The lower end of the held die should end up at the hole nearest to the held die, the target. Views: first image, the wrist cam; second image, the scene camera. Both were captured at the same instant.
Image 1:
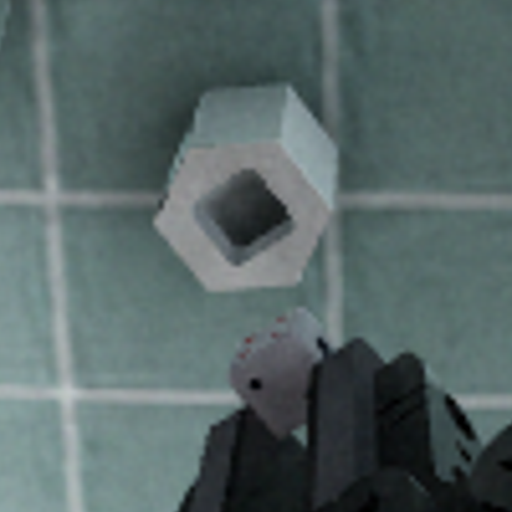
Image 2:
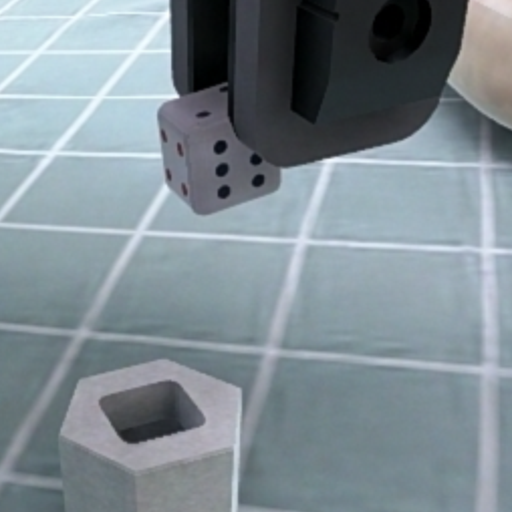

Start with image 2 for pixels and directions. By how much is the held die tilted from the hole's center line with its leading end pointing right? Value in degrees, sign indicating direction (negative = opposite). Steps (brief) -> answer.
Leading end at (222, 191)
10 mm back along its center line: (215, 112)
If it were straight, that would be at (224, 110)
The difference has a component of 9.0 px left
At about 8.88 px/mm, that's 9.0 / 8.88 = 1.0 mm
Its tail end leans asin(1.0 / 10) = 6° that way, so its leading end points right
Answer: 6
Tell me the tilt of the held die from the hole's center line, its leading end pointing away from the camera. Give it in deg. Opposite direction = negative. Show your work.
Leading end at (222, 191)
10 mm back along its center line: (215, 112)
If it were straight, that would be at (224, 110)
The difference has a component of 1.3 px toward the camera
At about 3.01 px/mm, that's 1.3 / 3.01 = 0.4 mm
Its tail end leans asin(0.4 / 10) = 2° that way, so its leading end points away from the camera
Answer: 2
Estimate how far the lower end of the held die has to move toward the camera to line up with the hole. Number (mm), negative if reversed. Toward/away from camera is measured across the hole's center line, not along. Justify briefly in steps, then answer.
Image 2: leading end at (222, 191), hole at (150, 410)
Image 1: leading end at (293, 354), hole at (242, 218)
Let g be the gap along the axis, d the offset away from image 2's camera, and s the offset to the right in image 2
s ≈ 9.1 mm
In image 2 it looks 26.5 mm out along the axis: 0.81 g + 0.59 d - 0.03 s = 26.5
In image 1 it looks 9.7 mm across the axis (right is positive): 0.91 d + 0.41 s = 9.7
Solving: g = 28.3 mm, d = 6.6 mm
Answer: 6.6
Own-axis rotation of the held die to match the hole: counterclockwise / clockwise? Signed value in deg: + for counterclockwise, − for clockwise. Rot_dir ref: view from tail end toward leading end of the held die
1
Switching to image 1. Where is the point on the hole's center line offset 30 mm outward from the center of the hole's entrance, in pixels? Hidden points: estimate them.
(225, 308)
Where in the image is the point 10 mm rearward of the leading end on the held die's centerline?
(284, 386)
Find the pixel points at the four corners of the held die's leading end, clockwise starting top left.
(233, 342), (303, 299), (353, 367), (283, 408)
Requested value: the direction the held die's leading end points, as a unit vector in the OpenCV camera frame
[0.03, -0.19, 0.98]
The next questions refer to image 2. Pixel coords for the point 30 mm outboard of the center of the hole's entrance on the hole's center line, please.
(145, 204)
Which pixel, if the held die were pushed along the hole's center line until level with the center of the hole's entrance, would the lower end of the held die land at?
(218, 382)
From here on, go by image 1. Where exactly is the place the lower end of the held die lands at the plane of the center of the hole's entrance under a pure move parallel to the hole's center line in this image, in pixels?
(300, 265)
